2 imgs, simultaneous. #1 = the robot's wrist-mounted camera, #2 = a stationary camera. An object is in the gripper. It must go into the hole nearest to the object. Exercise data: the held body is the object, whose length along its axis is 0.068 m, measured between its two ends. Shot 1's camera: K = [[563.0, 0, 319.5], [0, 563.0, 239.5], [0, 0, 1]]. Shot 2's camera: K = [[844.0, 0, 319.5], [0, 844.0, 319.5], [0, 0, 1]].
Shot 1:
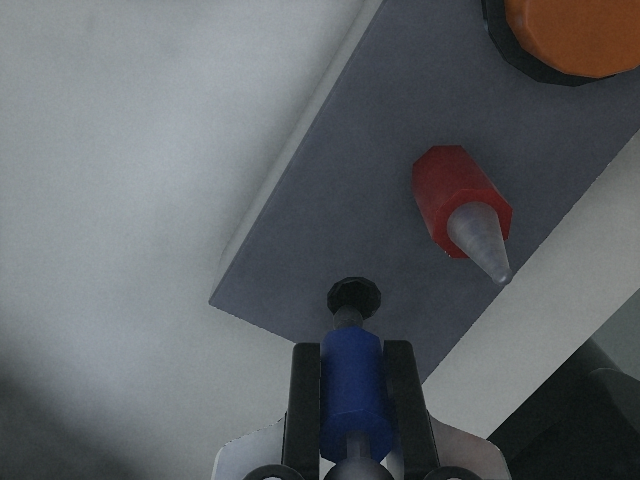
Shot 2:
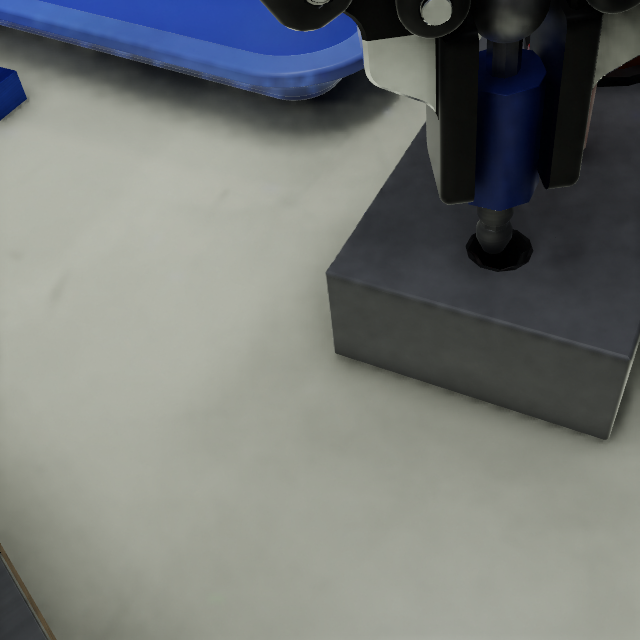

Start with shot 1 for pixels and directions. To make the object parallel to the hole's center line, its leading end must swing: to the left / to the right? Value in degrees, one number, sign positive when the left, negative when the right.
1.4
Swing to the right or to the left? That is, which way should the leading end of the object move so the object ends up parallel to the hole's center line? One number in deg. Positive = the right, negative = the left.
-1.4
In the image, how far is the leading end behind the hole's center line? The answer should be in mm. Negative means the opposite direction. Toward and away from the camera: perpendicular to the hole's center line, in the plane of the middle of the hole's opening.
1.9
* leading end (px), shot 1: (347, 311)
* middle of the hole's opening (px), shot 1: (354, 299)
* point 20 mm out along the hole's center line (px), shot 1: (359, 344)
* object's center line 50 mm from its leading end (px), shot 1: (356, 456)
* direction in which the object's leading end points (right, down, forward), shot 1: [0.01, -0.46, 0.89]
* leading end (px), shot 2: (493, 247)
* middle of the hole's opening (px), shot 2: (499, 248)
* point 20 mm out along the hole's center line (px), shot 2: (505, 180)
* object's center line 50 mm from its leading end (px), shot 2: (504, 49)
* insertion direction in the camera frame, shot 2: [0.09, 0.67, 0.74]
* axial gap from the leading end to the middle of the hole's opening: 2.6 mm
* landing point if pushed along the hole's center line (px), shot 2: (492, 255)
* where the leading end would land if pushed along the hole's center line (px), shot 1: (346, 306)
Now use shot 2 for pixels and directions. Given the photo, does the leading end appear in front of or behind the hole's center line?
in front
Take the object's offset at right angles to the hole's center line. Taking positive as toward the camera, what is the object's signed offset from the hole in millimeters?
+2.6 mm
